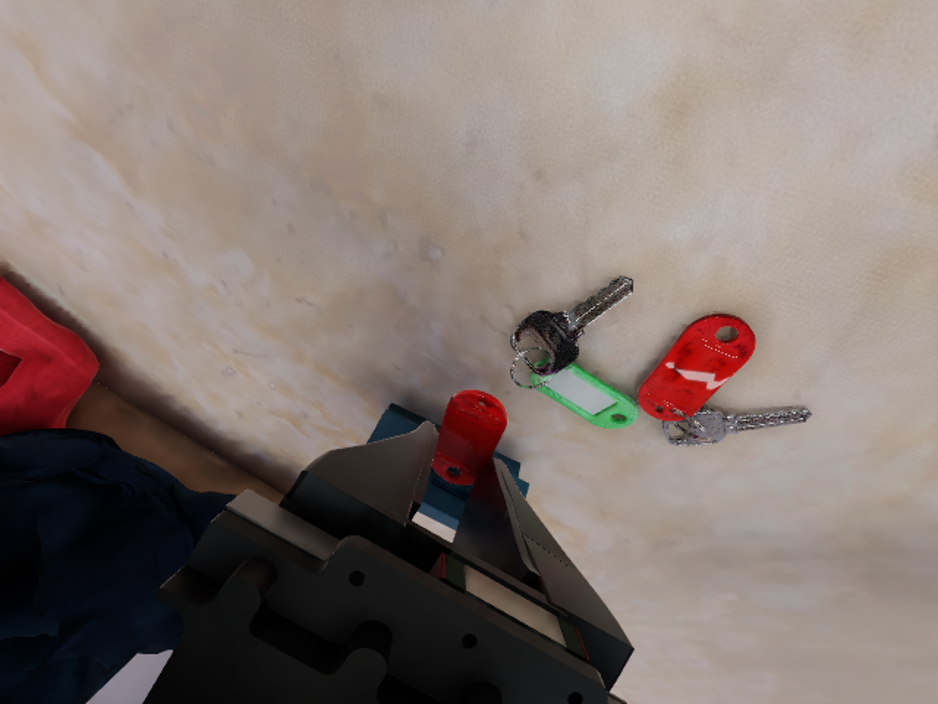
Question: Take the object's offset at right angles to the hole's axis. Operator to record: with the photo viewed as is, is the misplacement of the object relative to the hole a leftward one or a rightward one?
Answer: Leftward

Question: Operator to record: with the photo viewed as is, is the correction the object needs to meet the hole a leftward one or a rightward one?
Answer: Rightward

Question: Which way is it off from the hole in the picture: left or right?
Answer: Left

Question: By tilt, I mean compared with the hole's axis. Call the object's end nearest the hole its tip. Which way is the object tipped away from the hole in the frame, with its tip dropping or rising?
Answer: dropping

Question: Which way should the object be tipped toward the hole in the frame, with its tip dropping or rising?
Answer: rising

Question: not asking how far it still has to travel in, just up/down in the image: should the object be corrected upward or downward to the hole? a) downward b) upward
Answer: a

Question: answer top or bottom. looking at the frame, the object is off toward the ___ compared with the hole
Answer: top

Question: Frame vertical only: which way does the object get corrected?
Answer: Toward the bottom
